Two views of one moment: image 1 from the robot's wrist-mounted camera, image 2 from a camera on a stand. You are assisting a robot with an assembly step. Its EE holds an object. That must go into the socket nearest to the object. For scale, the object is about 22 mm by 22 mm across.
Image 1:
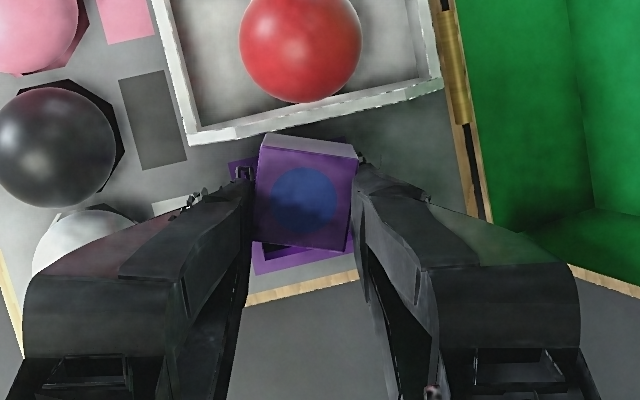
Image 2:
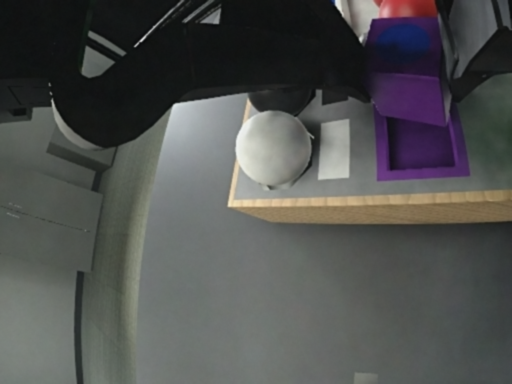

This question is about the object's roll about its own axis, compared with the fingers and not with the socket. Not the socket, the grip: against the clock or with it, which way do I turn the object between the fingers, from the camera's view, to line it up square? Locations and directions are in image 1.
against
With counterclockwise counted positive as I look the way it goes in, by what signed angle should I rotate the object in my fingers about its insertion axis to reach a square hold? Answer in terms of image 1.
10°
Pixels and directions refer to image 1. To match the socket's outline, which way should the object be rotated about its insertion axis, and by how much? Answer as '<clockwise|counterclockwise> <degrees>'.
counterclockwise 20
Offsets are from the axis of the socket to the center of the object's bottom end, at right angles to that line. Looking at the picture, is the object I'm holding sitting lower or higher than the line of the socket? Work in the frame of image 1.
higher
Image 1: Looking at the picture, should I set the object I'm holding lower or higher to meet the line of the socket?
lower
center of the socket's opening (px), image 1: (299, 207)
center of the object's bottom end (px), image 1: (303, 181)
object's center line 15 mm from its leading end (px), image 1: (303, 193)
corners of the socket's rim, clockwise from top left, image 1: (243, 172), (336, 152), (353, 240), (263, 260)
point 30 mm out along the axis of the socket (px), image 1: (308, 232)
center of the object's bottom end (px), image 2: (418, 91)
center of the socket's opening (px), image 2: (419, 134)
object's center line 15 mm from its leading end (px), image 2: (408, 60)
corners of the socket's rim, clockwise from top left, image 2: (382, 107), (447, 100), (458, 166), (385, 170)
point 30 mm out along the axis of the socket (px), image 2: (409, 75)
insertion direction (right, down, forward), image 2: [0.60, 0.28, 0.75]
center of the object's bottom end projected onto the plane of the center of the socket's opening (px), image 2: (421, 112)
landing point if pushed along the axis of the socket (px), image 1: (300, 174)
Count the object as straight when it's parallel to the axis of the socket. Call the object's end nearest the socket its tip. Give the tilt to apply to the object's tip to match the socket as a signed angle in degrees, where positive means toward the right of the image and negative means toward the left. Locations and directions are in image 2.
-5°
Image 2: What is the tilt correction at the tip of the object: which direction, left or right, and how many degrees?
Left, 5°
